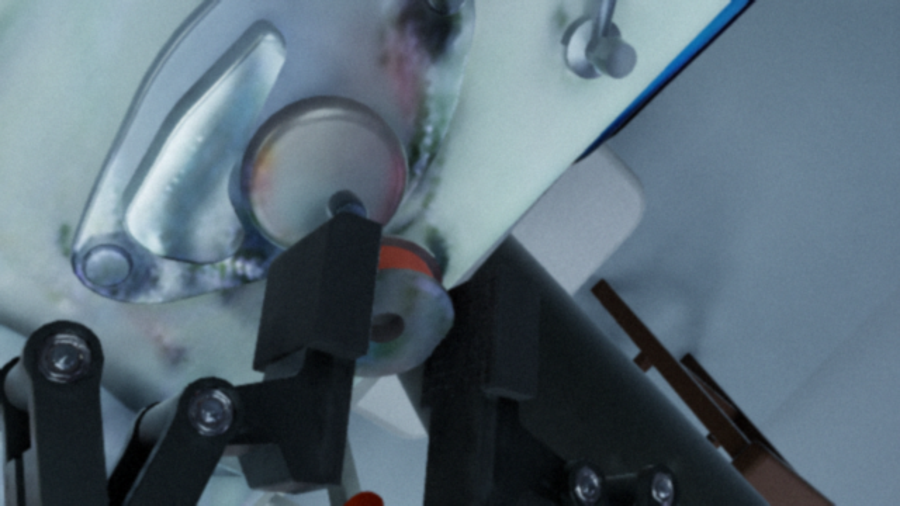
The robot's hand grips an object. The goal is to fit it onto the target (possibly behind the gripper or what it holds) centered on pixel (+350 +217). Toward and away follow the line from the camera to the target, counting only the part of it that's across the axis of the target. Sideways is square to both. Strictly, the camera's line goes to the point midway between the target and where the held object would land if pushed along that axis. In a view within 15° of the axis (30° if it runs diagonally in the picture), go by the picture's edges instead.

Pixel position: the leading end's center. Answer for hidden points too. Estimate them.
(373, 288)
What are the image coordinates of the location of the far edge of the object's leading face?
(400, 330)
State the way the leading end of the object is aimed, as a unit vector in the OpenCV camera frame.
[-0.22, -0.63, 0.75]
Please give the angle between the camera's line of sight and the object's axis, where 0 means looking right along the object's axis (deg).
42 deg
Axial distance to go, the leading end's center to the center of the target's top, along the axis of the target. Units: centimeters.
0.52 cm
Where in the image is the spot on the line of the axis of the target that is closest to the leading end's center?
(359, 232)
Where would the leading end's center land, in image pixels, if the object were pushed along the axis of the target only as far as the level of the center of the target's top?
(364, 272)
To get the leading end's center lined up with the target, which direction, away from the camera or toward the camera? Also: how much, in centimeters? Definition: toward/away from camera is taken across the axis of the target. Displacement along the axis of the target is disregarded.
Toward, 0.97 cm
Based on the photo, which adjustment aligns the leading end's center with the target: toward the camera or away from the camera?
Toward
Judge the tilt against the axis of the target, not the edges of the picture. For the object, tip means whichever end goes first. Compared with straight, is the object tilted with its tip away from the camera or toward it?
It's tilted with its tip toward the camera.
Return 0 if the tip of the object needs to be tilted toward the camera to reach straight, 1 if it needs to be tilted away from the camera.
1
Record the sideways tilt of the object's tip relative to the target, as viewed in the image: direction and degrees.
Right, 11°
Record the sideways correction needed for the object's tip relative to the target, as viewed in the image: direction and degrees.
Left, 11°
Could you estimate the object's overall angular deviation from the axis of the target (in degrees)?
13 deg
